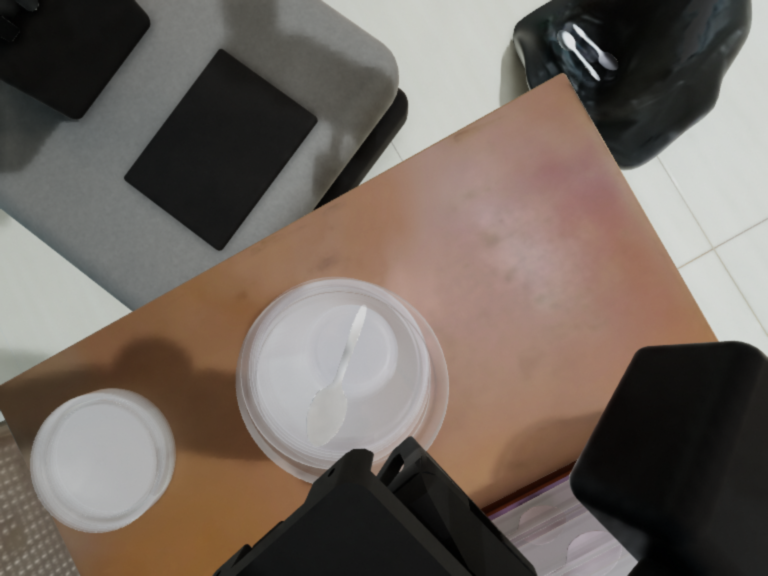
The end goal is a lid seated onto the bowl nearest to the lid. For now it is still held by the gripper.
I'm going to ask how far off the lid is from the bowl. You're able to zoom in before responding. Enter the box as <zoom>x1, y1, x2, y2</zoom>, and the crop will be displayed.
<zoom>180, 180, 570, 570</zoom>
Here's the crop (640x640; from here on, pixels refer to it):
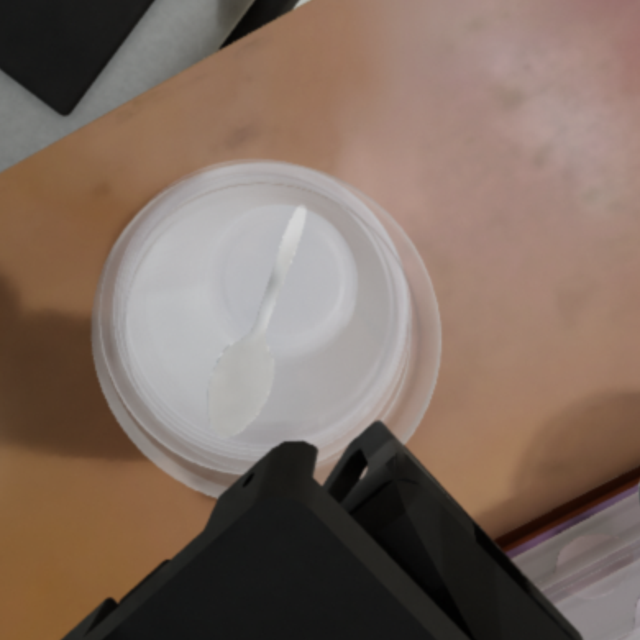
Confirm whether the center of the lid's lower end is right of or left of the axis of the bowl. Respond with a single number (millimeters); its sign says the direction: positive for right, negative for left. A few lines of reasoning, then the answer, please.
Leading end at (266, 332), bowl at (252, 316)
Gap along the axis ≈ 9.8 mm
Pushed straight on, it lands at (270, 324)
Its miss has a component of 18.2 px right
Scale that way ≈ 2.7 px/mm
Offset = 18.2 / 2.7 = 6.7 mm
Answer: 6.7
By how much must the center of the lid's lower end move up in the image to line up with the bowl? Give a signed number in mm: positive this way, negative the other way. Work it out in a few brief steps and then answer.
Leading end at (266, 332), bowl at (252, 316)
Gap along the axis ≈ 9.8 mm
Pushed straight on, it lands at (270, 324)
Its miss has a component of 7.8 px down in the image
Scale that way ≈ 2.73 px/mm
Offset = 7.8 / 2.73 = 2.9 mm
Answer: 2.9
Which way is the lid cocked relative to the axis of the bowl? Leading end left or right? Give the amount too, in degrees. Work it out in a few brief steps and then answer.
Leading end at (266, 332)
10 mm back along its center line: (260, 344)
If it were straight, that would be at (261, 340)
The difference has a component of 0.9 px left
At about 3.02 px/mm, that's 0.9 / 3.02 = 0.3 mm
Its rear end leans asin(0.3 / 10) = 2° that way, so its leading end points right
Answer: Right, 2°
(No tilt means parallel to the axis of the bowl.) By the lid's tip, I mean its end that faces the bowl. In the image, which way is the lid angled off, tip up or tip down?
Tip up
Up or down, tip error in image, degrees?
Up 6°
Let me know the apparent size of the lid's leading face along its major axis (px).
343 px
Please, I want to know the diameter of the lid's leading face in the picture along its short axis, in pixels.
326 px
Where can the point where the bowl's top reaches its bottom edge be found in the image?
(251, 477)
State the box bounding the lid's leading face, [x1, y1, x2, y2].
[101, 161, 438, 493]
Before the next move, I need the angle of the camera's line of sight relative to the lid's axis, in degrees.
25°
